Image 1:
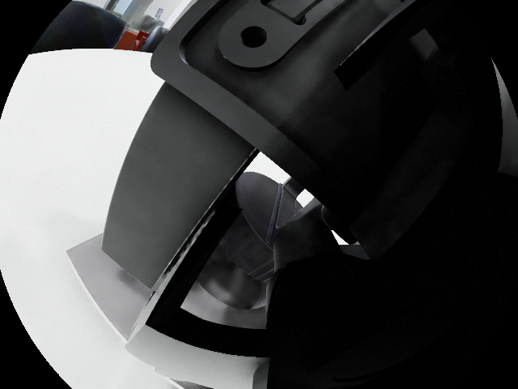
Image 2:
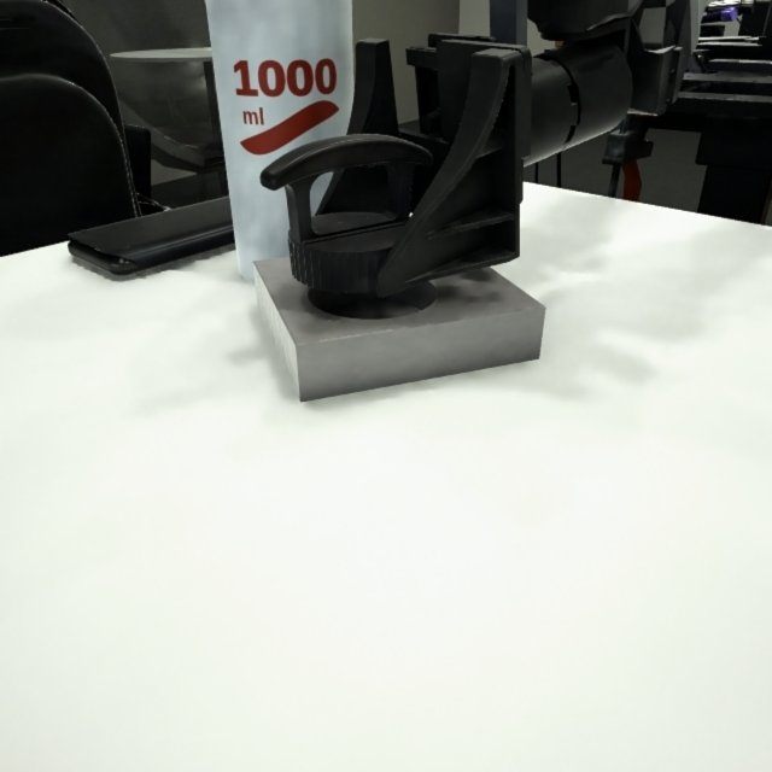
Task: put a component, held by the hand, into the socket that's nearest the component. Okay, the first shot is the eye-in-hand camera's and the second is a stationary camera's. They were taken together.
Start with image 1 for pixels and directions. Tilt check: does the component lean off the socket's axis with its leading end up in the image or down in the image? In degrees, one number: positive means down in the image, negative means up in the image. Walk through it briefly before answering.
Leading end at (260, 234)
30 mm back along its center line: (293, 205)
If it were straight, that would be at (294, 205)
The difference has a component of 0.6 px up in the image
At about 1.78 px/mm, that's 0.6 / 1.78 = 0.3 mm
Its back end leans asin(0.3 / 30) = 1° that way, so its leading end points down in the image
=> 1
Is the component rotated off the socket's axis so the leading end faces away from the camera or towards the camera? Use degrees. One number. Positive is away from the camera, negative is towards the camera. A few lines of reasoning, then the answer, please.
Leading end at (260, 234)
30 mm back along its center line: (293, 205)
If it were straight, that would be at (294, 205)
The difference has a component of 0.0 px towards the camera
At about 0.63 px/mm, that's 0.0 / 0.63 = 0.0 mm
Its back end leans asin(0.0 / 30) = 0° that way
=> 0
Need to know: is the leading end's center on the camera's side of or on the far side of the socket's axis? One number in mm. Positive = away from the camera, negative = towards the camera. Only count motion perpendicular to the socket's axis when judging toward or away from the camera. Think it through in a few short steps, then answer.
Image 1: leading end at (260, 234), socket at (238, 253)
Image 2: leading end at (353, 269), socket at (372, 292)
Let g be the gap along the axis, d the offset away from image 1's camera, and s the offset downward in image 1
s ≈ -0.3 mm
In image 1 it looks 18.1 mm out along the axis: 0.73 g + 0.68 d = 18.1
In image 2 it looks -10.5 mm across the axis (right is positive): -0.98 d - 0.19 s = -10.5
Solving: g = 14.8 mm, d = 10.8 mm
=> 10.8
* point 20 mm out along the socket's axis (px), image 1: (258, 236)
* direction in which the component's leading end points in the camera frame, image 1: [-0.62, 0.64, 0.44]
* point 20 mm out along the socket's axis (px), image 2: (372, 258)
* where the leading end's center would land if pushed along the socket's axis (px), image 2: (354, 294)
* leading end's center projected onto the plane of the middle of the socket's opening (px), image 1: (246, 245)
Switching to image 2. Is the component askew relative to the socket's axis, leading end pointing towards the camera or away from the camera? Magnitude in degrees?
1° away
